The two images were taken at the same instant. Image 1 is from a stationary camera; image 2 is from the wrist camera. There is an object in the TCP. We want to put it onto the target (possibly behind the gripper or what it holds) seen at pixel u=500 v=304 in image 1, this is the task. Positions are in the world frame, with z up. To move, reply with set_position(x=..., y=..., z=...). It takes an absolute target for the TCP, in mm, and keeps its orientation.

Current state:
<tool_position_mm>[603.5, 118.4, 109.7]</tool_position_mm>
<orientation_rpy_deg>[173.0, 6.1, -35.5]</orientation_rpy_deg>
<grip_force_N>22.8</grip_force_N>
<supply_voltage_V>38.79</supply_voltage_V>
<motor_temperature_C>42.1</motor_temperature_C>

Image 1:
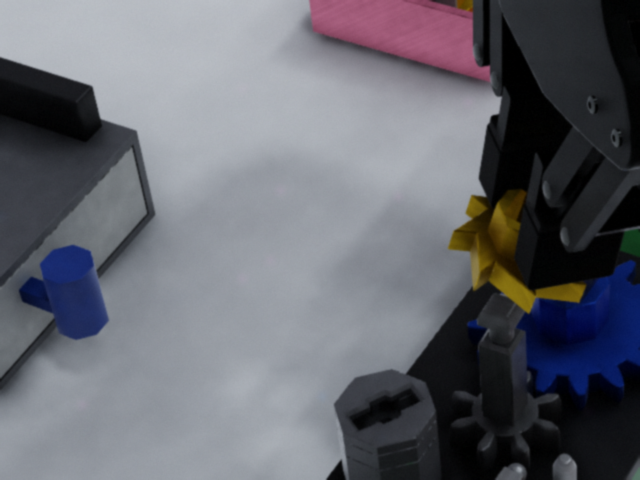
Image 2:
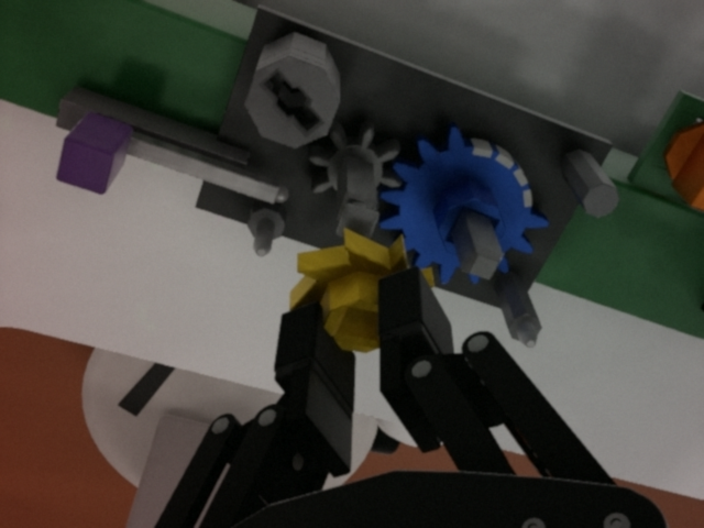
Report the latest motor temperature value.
42.1 C

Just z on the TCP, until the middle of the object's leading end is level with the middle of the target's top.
set_position(x=603.5, y=118.4, z=95.2)
